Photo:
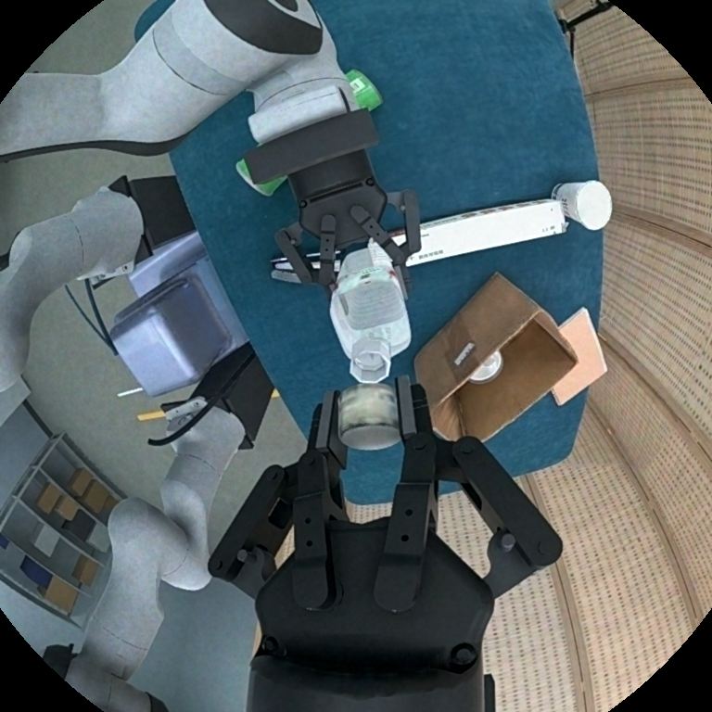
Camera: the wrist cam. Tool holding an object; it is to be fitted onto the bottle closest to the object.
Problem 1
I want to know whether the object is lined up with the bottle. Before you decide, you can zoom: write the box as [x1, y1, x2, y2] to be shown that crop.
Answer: [280, 310, 460, 490]
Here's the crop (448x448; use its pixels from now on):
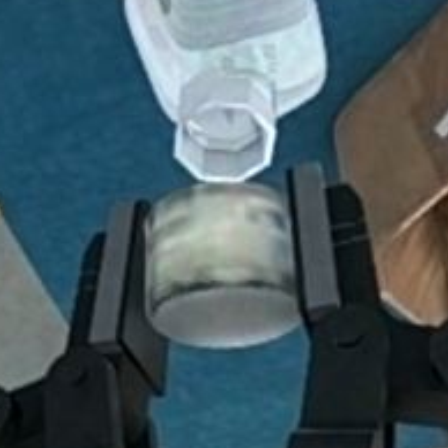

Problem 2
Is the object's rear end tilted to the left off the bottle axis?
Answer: No

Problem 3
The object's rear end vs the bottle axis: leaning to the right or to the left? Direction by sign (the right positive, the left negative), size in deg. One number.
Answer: 3

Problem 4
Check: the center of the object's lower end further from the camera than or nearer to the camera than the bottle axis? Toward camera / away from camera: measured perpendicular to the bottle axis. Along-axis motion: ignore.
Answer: Nearer

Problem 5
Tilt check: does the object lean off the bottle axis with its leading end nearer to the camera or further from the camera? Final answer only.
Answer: Nearer

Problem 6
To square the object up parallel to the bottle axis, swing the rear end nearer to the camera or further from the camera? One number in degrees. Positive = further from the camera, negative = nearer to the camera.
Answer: -17

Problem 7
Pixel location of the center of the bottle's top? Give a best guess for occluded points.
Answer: (224, 143)

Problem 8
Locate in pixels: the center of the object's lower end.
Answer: (223, 225)

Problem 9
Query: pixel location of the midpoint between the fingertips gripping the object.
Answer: (227, 233)

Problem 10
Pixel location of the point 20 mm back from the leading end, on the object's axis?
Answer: (228, 312)

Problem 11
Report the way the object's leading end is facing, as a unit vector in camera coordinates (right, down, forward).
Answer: [-0.02, -0.76, 0.65]

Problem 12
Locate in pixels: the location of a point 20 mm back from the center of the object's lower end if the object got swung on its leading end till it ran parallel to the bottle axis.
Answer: (223, 295)

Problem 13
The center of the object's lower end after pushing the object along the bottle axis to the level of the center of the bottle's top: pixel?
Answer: (223, 122)
